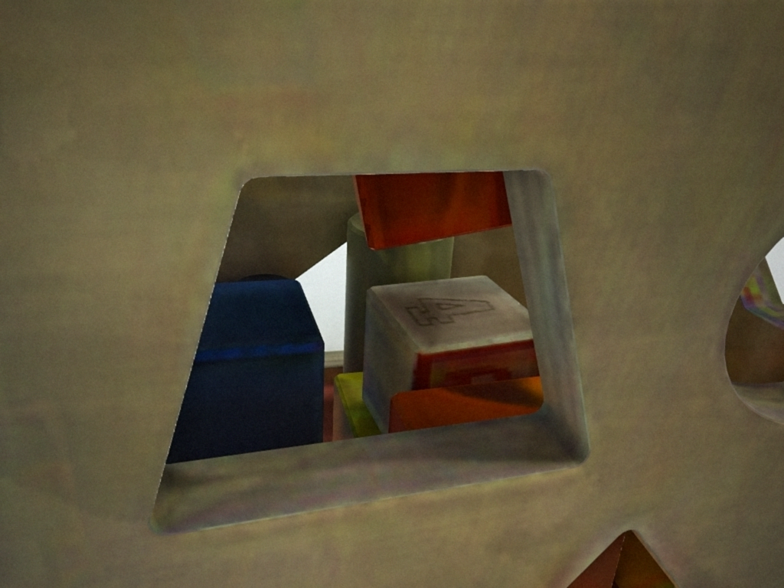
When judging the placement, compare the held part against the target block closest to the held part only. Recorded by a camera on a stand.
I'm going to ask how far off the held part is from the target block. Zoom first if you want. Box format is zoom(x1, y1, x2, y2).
zoom(310, 140, 560, 390)
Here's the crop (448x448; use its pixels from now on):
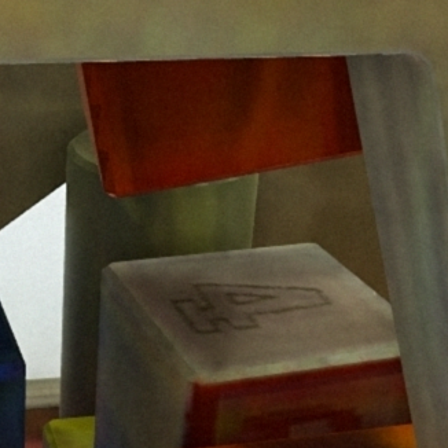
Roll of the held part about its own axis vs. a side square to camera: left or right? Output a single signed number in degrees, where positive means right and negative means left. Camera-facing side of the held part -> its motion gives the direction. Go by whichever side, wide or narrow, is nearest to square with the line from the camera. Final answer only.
8
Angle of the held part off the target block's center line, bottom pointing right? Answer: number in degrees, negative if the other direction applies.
11
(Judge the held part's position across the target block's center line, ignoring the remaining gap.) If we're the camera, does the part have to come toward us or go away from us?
toward us
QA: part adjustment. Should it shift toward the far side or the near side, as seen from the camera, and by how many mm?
Near side, 2.8 mm
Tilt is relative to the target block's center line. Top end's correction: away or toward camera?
away
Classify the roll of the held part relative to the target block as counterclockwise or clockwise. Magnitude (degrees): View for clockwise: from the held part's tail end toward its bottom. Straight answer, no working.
13 deg clockwise
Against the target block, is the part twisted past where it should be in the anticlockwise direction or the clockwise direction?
clockwise
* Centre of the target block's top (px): [217, 305]
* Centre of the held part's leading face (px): [227, 127]
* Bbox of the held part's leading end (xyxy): [83, 66, 402, 204]
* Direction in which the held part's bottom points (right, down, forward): [0.14, 0.88, 0.45]
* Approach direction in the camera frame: [-0.06, 0.91, 0.41]
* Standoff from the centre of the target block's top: 19.7 mm
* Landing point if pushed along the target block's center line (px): [212, 294]
